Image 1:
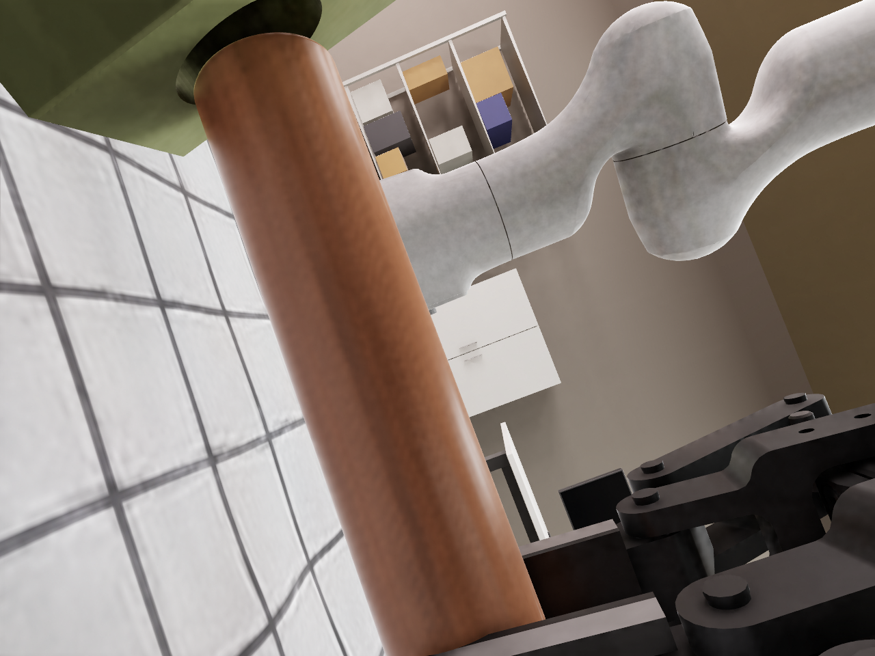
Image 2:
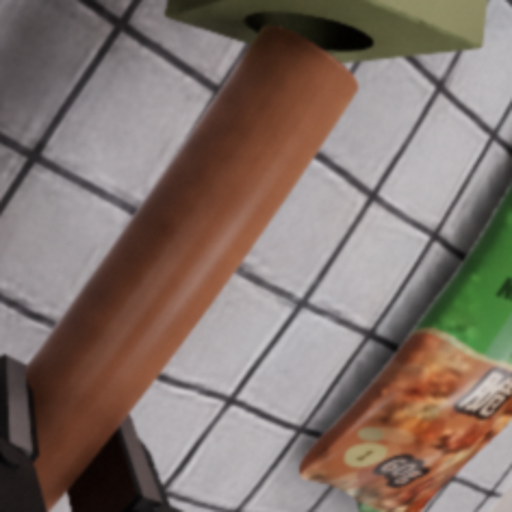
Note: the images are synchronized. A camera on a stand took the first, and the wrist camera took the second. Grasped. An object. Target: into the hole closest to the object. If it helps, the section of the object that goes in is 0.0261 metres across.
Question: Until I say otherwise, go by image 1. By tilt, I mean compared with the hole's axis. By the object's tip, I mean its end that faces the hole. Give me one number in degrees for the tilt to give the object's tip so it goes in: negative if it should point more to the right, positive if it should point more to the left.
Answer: +14°

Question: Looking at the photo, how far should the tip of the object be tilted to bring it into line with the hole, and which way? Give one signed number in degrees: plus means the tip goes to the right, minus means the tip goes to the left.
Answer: -14°

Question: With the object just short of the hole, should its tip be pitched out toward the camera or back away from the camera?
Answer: Out toward the camera

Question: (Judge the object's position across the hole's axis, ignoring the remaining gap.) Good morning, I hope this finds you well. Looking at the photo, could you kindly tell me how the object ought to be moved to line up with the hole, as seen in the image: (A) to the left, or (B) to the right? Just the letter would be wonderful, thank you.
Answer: B

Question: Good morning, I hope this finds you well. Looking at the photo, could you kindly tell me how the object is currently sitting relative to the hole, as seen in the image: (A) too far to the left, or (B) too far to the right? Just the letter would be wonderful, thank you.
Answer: A

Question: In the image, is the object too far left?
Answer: Yes

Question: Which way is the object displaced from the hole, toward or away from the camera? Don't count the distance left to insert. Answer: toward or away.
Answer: away
